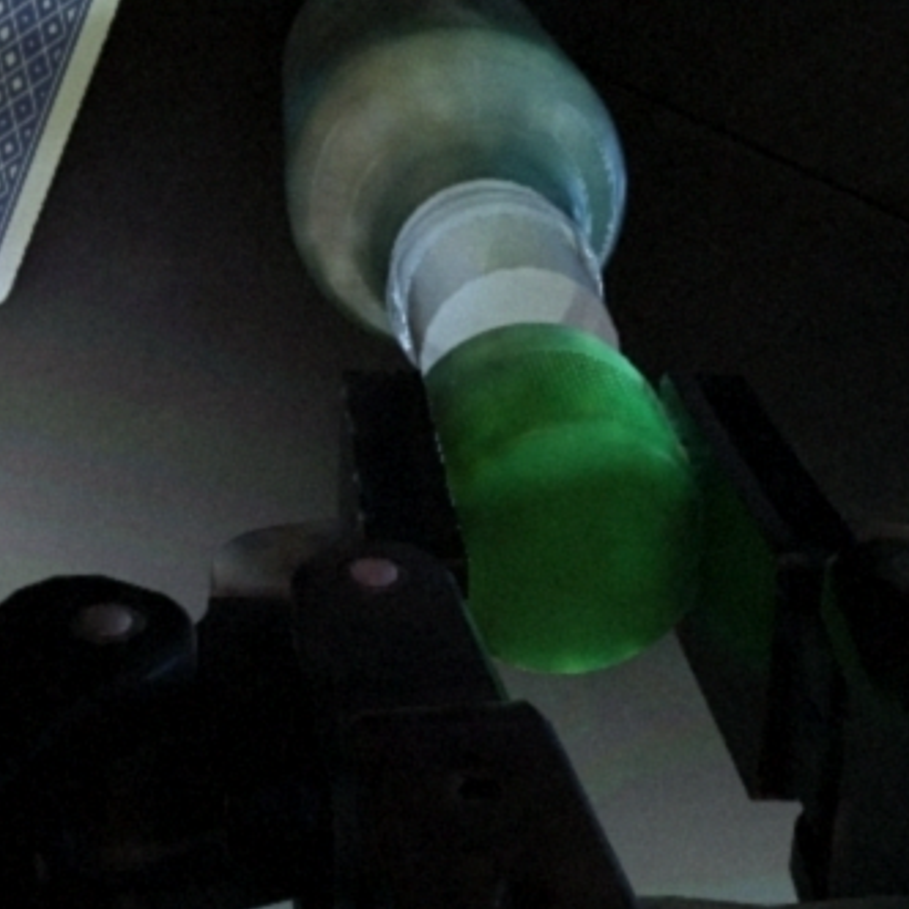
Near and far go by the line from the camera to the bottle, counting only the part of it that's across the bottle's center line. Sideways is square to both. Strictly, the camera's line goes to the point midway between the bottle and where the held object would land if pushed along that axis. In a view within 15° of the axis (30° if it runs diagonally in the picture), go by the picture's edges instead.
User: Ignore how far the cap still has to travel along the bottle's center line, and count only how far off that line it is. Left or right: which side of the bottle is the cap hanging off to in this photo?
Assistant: left

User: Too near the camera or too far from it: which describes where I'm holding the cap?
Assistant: Too far from it.

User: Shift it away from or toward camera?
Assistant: Toward

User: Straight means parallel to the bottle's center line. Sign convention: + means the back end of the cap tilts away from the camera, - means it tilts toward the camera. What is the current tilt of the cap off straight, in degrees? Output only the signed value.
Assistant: +3
